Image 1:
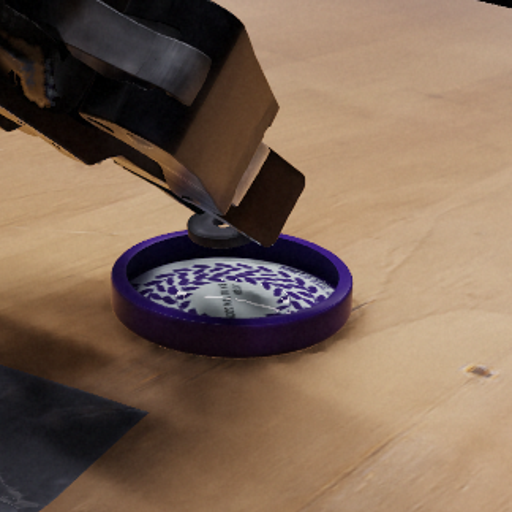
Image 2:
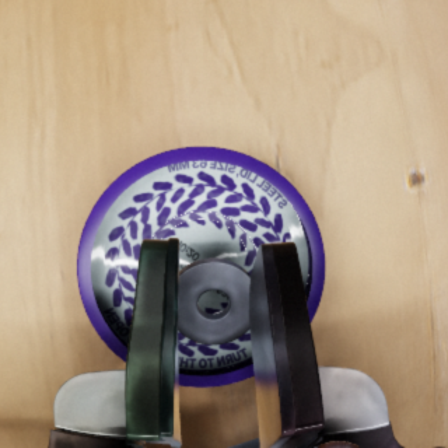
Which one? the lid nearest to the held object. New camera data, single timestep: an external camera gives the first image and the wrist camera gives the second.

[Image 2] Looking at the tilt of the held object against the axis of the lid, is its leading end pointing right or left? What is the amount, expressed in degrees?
2° right
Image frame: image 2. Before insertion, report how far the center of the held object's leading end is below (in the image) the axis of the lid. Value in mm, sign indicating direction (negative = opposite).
4.4
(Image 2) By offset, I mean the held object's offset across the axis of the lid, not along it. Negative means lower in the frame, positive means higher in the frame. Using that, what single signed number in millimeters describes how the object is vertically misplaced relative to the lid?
-4.4 mm
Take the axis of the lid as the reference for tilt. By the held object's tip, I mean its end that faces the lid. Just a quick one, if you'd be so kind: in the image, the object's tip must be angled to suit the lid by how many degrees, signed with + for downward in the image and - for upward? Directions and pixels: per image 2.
+9°
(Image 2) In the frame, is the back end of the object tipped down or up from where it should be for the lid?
down
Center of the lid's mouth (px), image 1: (234, 272)
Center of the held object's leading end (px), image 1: (226, 230)
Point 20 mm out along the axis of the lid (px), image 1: (236, 204)
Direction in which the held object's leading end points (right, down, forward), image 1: [0.01, 0.83, 0.55]
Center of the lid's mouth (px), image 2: (203, 272)
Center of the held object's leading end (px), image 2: (213, 300)
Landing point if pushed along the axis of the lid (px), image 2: (207, 288)
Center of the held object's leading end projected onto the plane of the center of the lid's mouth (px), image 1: (225, 278)
